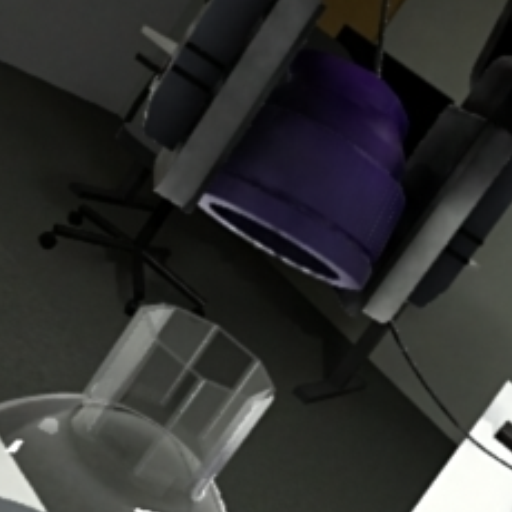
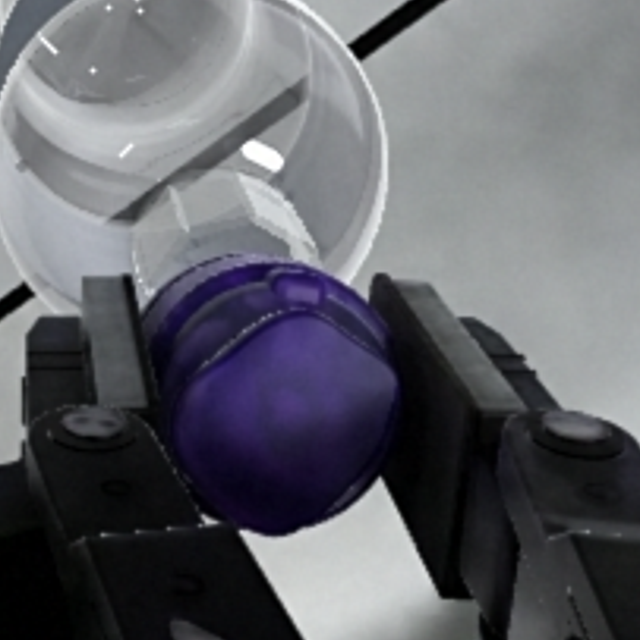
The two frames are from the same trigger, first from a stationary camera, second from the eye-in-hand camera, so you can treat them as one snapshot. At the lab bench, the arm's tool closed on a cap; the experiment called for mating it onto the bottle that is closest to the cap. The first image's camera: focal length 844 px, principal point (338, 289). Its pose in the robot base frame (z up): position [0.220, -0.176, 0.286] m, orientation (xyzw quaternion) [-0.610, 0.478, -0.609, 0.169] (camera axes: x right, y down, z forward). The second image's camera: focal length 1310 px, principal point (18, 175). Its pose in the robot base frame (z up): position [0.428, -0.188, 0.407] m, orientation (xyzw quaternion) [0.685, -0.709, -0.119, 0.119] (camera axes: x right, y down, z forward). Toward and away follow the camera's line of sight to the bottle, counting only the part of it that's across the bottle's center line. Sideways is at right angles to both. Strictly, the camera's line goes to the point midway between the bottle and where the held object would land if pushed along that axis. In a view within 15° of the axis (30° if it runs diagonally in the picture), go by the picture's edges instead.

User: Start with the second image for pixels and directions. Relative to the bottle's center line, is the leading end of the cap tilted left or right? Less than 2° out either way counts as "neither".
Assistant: left
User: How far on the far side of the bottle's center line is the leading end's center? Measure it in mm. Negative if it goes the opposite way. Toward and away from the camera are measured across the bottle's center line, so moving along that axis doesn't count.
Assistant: 0.2
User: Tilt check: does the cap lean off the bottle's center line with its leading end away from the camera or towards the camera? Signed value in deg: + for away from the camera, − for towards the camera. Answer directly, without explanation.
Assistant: 18
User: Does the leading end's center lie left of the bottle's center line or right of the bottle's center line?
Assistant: left
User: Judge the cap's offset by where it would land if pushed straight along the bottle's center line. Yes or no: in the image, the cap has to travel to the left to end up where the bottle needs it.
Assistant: No
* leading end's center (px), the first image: (273, 243)
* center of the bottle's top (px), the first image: (209, 349)
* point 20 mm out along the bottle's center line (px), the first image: (277, 254)
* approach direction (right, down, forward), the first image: [-0.58, 0.79, 0.20]
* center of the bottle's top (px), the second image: (234, 301)
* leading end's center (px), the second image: (247, 378)
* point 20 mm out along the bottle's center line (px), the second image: (260, 366)
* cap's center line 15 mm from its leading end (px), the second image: (269, 398)
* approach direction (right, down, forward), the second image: [-0.01, -0.33, 0.94]
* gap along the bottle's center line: 21.5 mm
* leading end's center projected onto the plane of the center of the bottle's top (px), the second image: (221, 306)
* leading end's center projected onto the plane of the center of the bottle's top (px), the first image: (200, 346)
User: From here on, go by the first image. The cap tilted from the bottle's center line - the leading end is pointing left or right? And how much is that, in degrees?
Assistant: 6° right
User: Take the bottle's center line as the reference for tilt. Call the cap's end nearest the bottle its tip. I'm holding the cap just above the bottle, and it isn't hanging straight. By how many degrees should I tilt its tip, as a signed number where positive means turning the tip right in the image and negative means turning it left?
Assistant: -6°
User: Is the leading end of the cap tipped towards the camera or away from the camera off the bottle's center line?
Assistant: towards
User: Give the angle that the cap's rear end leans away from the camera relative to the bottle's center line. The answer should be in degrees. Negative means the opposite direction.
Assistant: 18
